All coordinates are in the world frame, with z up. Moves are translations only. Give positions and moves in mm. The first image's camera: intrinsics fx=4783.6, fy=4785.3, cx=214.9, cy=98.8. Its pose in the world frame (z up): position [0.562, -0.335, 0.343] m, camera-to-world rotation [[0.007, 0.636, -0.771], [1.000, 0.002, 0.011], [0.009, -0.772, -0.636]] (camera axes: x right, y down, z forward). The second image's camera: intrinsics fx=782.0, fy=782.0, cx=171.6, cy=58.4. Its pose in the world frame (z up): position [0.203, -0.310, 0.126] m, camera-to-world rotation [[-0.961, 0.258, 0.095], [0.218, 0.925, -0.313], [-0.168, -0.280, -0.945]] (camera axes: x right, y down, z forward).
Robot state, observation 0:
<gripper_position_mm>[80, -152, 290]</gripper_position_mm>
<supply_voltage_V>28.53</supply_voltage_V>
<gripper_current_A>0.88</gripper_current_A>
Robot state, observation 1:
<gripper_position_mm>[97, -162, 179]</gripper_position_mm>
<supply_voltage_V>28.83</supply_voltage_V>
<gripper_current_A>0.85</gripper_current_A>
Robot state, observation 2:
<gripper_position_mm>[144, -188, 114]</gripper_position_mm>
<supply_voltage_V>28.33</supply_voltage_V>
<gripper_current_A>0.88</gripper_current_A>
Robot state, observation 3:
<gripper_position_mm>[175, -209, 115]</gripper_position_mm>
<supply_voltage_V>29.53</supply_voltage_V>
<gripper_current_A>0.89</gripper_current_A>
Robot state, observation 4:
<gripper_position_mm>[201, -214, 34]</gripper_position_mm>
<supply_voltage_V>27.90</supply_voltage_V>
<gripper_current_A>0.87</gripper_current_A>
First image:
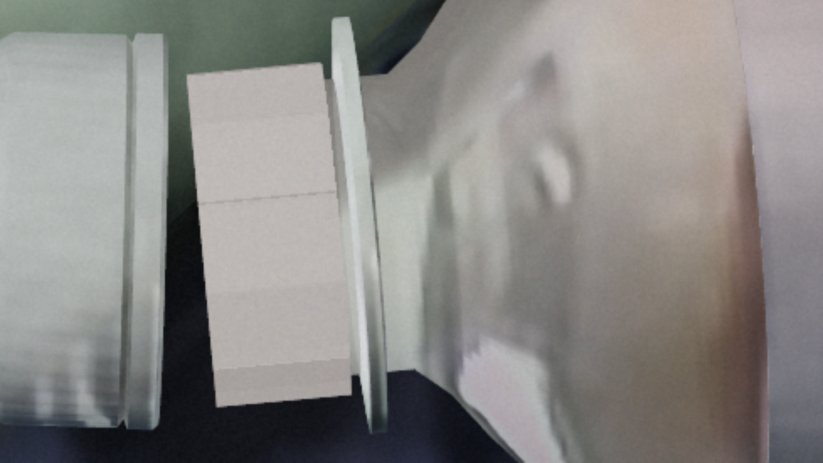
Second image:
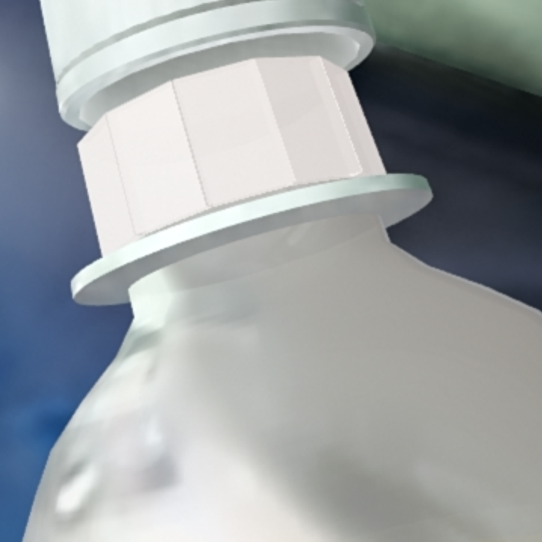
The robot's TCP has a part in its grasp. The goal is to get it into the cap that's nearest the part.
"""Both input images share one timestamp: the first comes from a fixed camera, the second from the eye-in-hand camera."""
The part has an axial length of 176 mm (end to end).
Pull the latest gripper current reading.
0.87 A
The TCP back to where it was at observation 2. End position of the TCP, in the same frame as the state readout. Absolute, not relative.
[144, -188, 114]
